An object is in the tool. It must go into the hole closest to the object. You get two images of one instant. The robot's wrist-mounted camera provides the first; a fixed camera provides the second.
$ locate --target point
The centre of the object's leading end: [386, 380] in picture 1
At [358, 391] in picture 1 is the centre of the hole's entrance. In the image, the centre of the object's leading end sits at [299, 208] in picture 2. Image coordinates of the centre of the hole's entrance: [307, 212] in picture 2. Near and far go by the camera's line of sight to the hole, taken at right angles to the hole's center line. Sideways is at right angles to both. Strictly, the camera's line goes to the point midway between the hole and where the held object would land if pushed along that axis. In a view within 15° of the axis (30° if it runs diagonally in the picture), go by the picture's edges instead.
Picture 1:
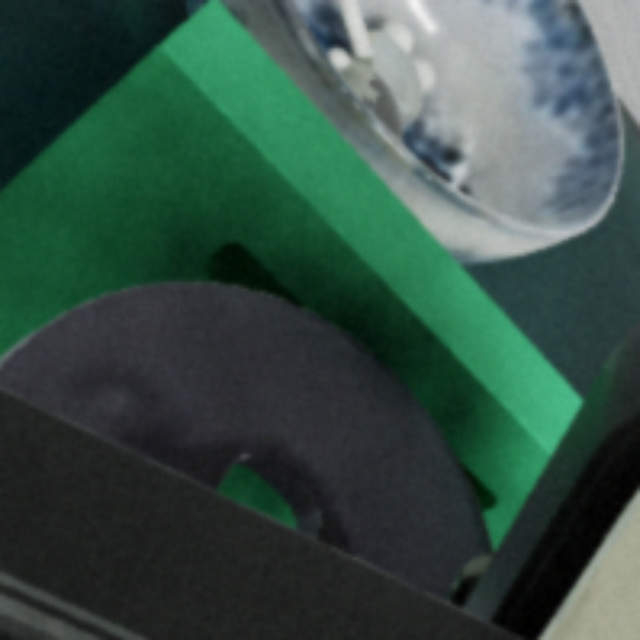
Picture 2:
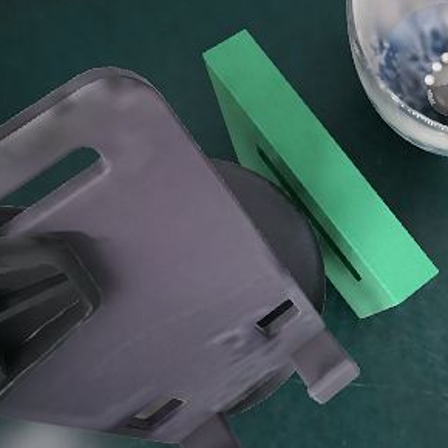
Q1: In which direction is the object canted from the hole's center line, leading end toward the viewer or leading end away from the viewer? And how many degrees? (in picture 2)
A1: Toward, 4 degrees
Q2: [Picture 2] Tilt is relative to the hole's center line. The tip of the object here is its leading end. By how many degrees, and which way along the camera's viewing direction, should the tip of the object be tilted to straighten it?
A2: 4° away from the camera
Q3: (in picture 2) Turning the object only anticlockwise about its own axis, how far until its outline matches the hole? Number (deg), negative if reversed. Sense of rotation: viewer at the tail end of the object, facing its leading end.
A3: 1
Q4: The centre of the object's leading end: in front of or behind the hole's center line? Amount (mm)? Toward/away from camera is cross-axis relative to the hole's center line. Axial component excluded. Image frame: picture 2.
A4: In front, 8 mm
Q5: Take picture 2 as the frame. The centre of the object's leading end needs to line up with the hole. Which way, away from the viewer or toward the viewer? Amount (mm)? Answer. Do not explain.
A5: Away, 8 mm
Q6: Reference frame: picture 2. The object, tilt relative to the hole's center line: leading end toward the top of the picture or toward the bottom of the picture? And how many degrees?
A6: Up, 1 degree
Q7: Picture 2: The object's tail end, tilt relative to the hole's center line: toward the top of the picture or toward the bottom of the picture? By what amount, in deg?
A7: Down, 1 degree
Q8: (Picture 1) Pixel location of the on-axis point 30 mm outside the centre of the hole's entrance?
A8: [287, 517]
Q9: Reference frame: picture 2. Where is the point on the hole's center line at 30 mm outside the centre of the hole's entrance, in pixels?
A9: [238, 261]
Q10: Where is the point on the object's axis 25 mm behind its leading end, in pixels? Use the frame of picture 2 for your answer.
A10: [239, 253]
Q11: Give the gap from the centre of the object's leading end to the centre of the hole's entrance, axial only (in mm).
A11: 3 mm
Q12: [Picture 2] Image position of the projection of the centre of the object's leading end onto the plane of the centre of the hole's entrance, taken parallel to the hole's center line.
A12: [307, 203]
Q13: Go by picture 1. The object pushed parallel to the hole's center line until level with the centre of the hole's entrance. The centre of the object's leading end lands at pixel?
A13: [392, 368]
